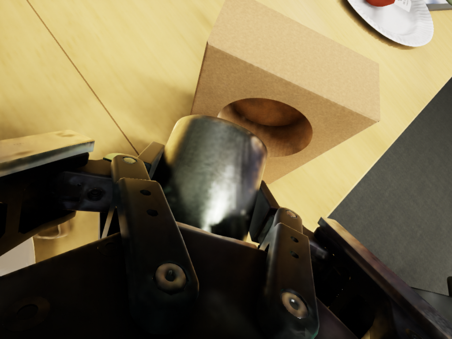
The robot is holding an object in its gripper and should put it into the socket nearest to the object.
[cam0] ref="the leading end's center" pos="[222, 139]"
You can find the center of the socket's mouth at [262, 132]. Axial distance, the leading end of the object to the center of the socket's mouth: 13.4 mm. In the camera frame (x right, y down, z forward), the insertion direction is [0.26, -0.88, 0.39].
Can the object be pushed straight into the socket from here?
No. Tilt the object's back end 2 deg to the right and 9 deg toward the viewer, pivoting on its leading end. Shift the object 22.4 mm to the right and 2.2 mm away from the viewer. Then slide it straight in.
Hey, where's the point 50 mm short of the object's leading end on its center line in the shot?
[194, 220]
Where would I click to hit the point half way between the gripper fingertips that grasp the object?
[206, 173]
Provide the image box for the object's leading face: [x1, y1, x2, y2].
[178, 112, 267, 158]
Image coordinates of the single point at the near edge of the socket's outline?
[275, 100]
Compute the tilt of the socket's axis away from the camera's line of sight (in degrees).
55 deg
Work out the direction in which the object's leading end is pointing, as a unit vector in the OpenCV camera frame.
[0.30, -0.92, 0.24]
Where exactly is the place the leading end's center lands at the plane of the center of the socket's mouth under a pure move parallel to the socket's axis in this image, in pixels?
[228, 121]
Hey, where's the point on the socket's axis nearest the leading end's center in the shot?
[257, 150]
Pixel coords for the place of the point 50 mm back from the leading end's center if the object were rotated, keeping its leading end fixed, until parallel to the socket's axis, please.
[196, 220]
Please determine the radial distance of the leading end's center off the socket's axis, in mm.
22.5 mm
